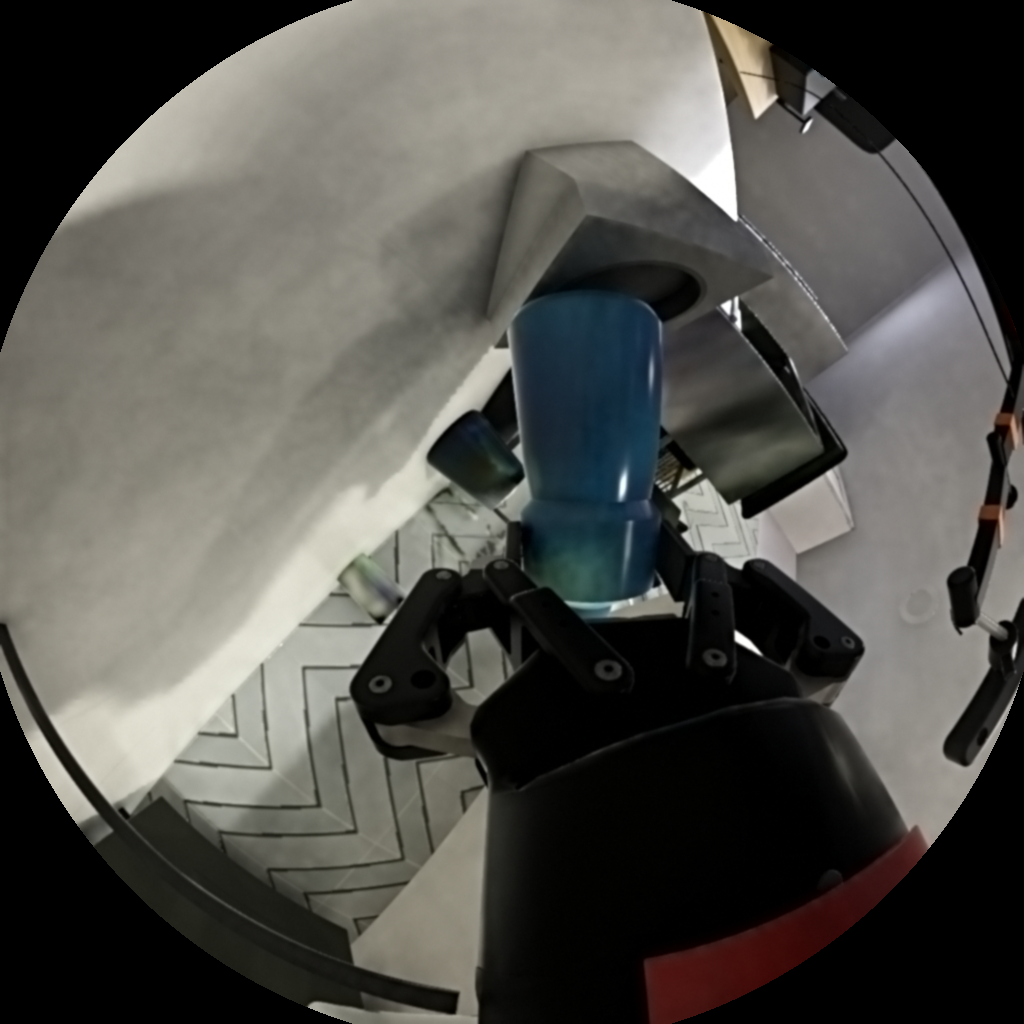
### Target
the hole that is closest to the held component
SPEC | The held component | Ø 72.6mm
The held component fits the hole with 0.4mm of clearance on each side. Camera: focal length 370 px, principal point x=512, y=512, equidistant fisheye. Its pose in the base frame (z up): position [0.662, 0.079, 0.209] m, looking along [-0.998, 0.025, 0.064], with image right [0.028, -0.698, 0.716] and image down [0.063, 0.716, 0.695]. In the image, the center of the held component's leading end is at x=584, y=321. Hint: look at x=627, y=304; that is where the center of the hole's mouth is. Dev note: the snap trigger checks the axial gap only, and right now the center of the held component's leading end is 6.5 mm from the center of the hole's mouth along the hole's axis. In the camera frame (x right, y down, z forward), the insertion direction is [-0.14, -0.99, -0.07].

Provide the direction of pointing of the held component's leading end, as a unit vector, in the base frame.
[0.05, -0.70, -0.71]
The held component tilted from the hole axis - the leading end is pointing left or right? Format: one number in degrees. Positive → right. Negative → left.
8
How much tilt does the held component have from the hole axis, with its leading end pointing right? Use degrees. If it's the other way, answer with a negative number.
8
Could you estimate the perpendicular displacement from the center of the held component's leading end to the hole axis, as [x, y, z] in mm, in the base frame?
[5.2, -17.0, 13.1]
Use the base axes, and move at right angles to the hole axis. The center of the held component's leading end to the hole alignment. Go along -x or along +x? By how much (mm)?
5.2 mm +x
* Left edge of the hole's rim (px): x=553, y=318
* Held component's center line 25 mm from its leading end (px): x=587, y=371
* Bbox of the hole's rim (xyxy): [551, 264, 700, 333]
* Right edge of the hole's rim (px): x=700, y=294
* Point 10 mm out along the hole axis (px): x=632, y=322
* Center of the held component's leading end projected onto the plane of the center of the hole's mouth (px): x=582, y=309
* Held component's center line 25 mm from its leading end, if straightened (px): x=594, y=370
